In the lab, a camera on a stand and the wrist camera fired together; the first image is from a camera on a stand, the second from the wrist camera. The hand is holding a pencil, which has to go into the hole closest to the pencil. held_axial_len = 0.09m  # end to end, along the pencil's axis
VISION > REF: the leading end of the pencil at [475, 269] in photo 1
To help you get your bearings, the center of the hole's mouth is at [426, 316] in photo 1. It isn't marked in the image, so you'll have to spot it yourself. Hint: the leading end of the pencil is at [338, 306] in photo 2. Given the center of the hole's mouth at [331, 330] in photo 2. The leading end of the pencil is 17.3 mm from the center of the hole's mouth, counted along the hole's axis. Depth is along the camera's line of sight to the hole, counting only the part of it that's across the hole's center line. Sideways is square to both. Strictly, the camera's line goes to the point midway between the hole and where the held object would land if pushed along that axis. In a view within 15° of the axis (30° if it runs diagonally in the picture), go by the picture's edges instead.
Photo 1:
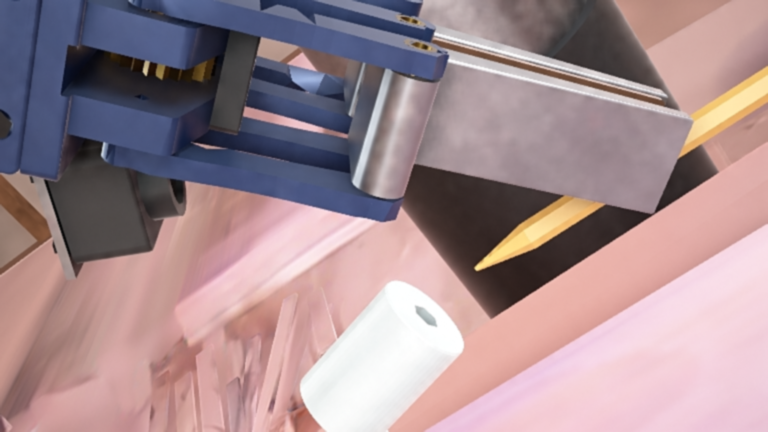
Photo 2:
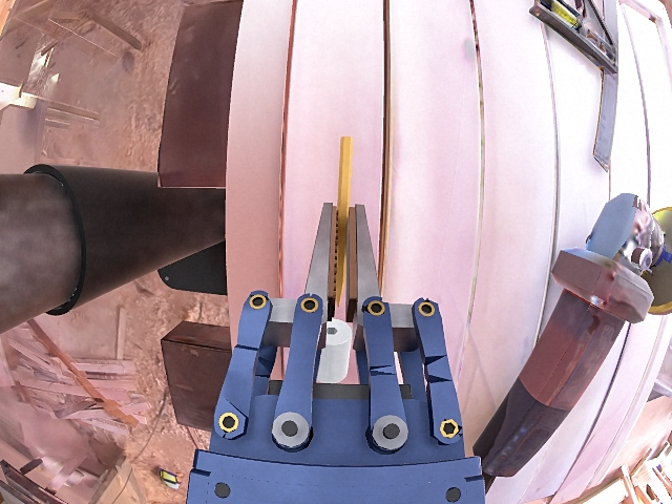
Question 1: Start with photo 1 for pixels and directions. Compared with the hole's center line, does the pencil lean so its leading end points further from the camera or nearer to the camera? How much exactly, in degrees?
nearer, 7.5 deg
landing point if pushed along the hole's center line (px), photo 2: [336, 331]
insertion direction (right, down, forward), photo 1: [-0.63, 0.72, 0.30]
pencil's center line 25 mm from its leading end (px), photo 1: [570, 209]

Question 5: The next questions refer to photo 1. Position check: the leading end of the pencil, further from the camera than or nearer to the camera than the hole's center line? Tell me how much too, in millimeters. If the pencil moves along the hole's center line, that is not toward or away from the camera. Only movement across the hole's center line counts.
nearer, 3 mm

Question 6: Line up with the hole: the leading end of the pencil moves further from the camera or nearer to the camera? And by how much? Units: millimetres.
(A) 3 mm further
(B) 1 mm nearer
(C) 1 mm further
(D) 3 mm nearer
A
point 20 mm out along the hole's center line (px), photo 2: [333, 302]
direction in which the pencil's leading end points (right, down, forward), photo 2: [-0.05, 0.99, 0.16]
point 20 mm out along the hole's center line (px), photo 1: [482, 255]
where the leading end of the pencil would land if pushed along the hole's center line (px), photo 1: [426, 321]

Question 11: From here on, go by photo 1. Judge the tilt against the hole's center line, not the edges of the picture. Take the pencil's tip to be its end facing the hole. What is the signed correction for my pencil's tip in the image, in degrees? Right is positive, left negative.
14.4°

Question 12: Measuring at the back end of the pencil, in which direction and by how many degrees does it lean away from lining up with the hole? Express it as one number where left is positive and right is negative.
-14.4°
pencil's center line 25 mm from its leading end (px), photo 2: [340, 261]
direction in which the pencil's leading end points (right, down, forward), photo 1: [-0.82, 0.54, 0.20]

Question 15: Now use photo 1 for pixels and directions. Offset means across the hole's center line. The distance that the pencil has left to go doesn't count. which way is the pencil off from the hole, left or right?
right

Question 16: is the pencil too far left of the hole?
no

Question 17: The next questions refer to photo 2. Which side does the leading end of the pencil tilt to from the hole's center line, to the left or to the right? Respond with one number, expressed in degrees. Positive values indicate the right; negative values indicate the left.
0.8

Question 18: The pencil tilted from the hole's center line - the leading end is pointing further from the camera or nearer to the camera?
nearer

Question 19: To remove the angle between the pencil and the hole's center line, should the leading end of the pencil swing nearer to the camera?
no
